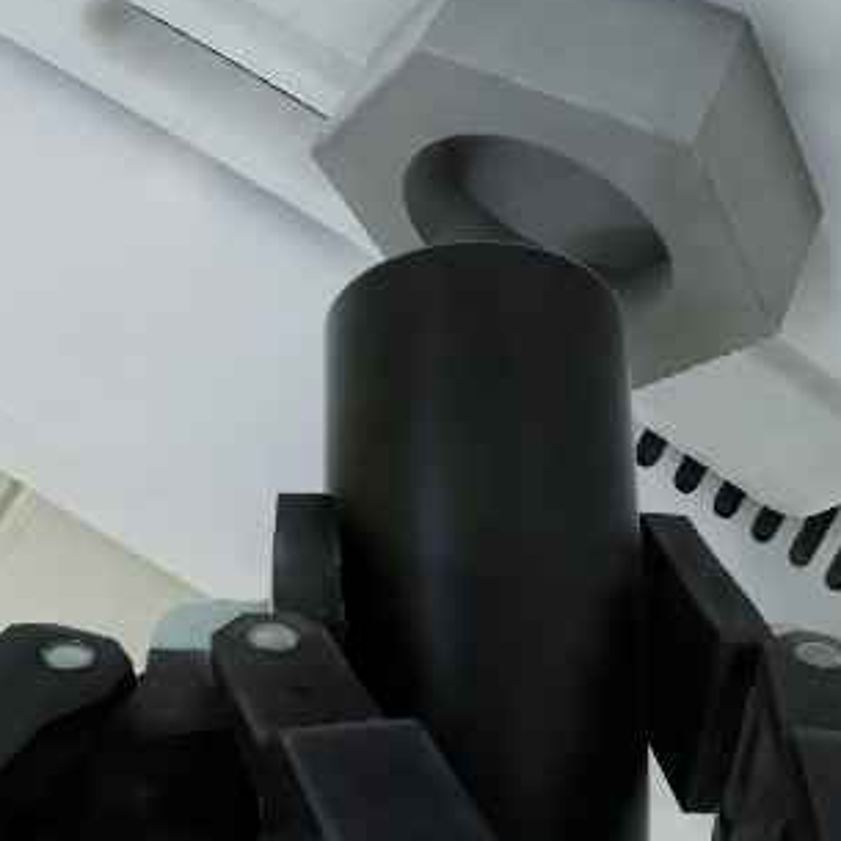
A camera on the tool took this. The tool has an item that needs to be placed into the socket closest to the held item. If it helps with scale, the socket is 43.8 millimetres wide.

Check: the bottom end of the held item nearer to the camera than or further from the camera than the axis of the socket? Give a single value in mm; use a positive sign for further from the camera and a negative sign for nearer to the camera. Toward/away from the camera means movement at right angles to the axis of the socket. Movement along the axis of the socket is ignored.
-7

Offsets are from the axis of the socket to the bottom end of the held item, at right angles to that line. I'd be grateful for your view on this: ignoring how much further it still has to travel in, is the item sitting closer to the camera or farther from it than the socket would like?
closer
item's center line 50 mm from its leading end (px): x=483, y=677

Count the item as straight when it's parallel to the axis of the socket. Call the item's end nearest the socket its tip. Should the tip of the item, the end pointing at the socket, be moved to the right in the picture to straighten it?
Yes

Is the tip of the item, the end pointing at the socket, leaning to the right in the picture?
No
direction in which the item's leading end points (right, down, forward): [0.05, -0.89, 0.46]
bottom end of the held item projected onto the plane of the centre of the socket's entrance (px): x=533, y=209
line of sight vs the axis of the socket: 56°

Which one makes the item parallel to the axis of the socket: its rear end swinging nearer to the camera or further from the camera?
further
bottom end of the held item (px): x=473, y=322
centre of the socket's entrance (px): x=535, y=240
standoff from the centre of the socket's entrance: 21 mm
